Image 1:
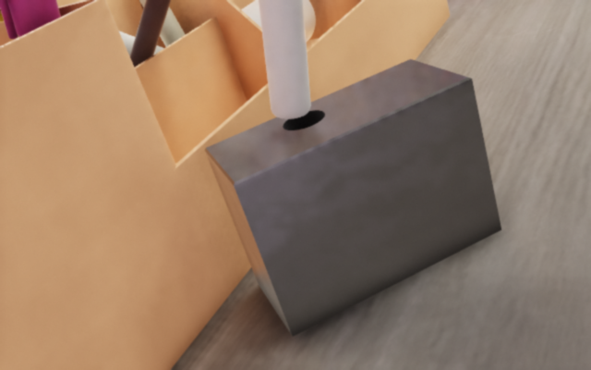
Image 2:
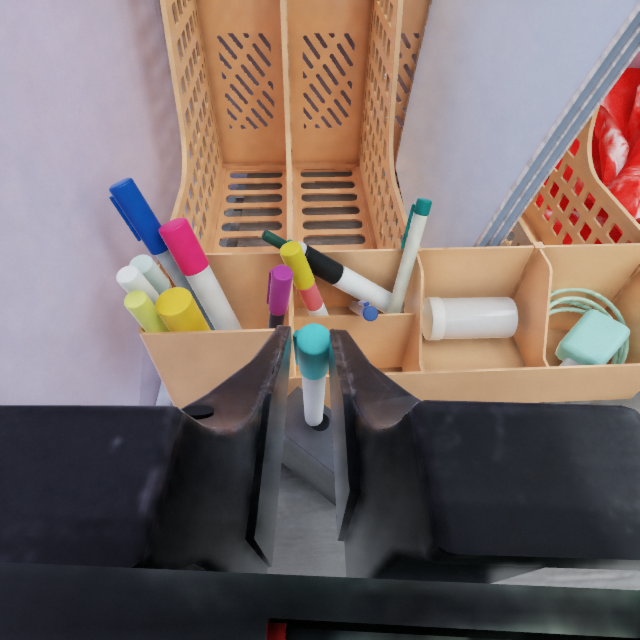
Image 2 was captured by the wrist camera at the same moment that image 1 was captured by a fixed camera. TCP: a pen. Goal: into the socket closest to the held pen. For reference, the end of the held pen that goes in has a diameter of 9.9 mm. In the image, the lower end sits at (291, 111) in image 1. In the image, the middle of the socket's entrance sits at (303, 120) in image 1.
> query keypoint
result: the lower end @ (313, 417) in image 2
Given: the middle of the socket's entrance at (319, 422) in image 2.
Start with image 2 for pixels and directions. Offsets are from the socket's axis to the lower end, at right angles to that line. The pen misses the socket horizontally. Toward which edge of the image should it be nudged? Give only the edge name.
right
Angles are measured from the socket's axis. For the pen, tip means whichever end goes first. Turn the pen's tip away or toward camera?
toward
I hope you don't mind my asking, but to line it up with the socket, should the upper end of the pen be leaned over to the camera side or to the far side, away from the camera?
Far side
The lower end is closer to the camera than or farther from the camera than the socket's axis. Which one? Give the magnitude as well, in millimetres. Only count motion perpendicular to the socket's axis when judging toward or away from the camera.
Farther, 0.4 mm
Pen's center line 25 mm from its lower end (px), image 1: (281, 14)
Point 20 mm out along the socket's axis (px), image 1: (279, 46)
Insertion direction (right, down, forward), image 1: [0.29, 0.85, 0.43]
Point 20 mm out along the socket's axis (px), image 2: (320, 403)
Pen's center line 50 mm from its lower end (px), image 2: (313, 390)
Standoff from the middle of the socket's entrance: 4.2 mm
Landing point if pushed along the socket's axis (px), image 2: (313, 421)
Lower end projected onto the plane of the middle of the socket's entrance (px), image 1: (296, 126)
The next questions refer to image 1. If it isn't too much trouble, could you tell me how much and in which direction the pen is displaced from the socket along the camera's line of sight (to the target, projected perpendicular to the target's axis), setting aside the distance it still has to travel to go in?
2.5 mm toward the camera
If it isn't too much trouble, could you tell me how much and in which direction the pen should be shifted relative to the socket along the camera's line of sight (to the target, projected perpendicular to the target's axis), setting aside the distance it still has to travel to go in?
2.5 mm away from the camera
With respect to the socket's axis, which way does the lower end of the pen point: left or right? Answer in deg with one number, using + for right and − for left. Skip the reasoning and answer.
-11.5
